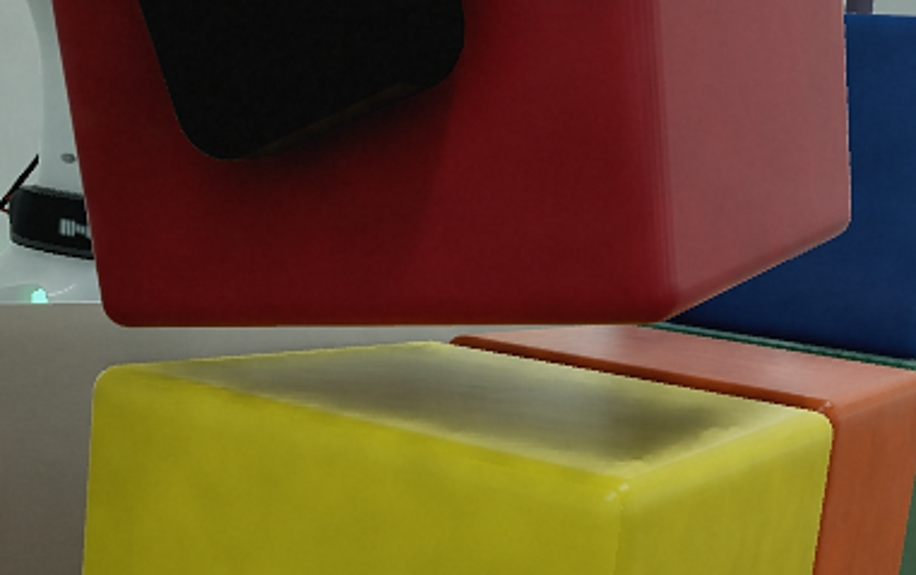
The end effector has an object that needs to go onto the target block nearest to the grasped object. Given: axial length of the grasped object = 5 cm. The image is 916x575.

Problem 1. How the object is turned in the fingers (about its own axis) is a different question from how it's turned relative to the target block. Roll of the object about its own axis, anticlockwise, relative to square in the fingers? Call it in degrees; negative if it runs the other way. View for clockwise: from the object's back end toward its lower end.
5
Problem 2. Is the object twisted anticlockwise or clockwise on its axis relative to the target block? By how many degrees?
2 degrees anticlockwise
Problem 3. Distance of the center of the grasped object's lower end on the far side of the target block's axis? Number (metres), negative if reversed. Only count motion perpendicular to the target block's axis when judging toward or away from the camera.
0.000
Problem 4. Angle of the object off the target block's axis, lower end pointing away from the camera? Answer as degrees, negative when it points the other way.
4
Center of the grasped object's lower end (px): (510, 278)
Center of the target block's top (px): (497, 389)
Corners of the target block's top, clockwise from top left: (85, 362), (426, 337), (839, 412), (628, 487)
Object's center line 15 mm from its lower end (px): (494, 106)
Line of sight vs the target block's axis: 81 degrees
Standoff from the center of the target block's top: 0.010 m
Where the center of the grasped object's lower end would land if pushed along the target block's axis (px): (498, 390)
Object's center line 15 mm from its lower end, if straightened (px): (529, 107)
